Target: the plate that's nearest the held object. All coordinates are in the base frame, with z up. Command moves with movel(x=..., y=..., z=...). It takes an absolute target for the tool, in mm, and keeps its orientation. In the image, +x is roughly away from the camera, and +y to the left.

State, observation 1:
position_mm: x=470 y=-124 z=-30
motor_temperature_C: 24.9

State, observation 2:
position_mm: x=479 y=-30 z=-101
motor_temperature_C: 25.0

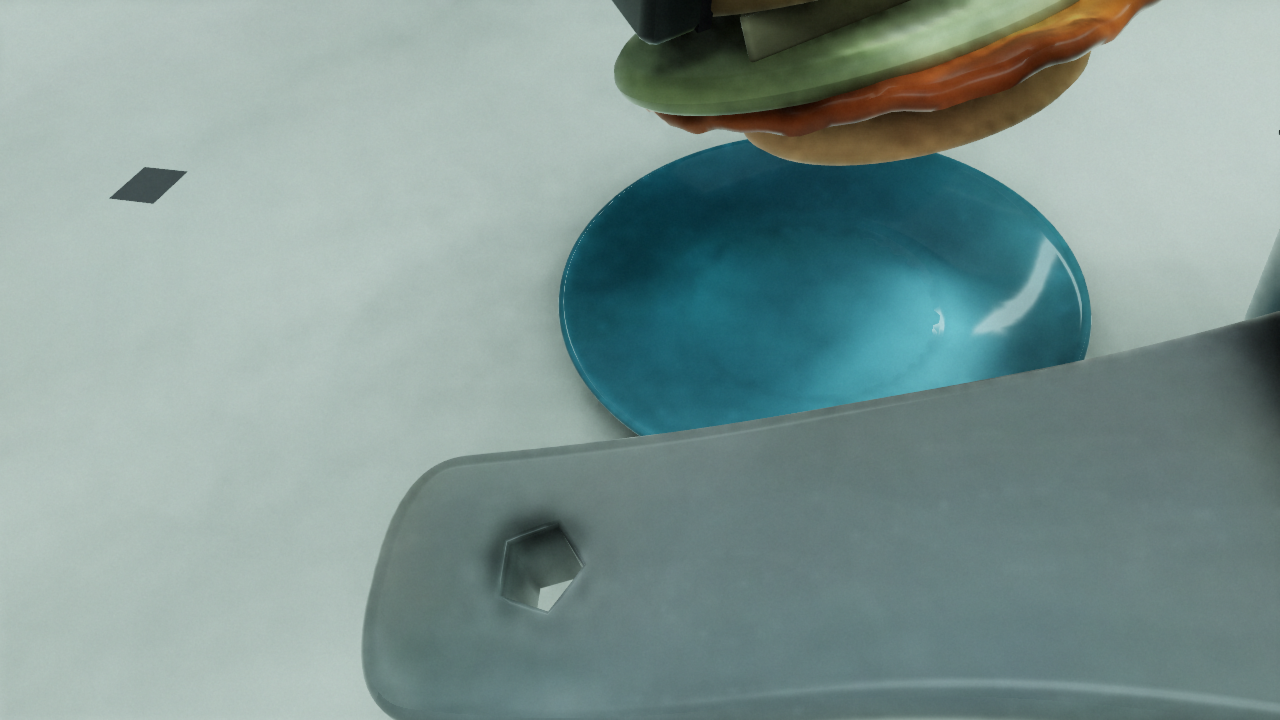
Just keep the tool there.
movel(x=479, y=-30, z=-101)
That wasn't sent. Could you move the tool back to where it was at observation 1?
movel(x=470, y=-124, z=-30)
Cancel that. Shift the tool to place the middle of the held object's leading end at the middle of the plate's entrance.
movel(x=481, y=-17, z=-140)
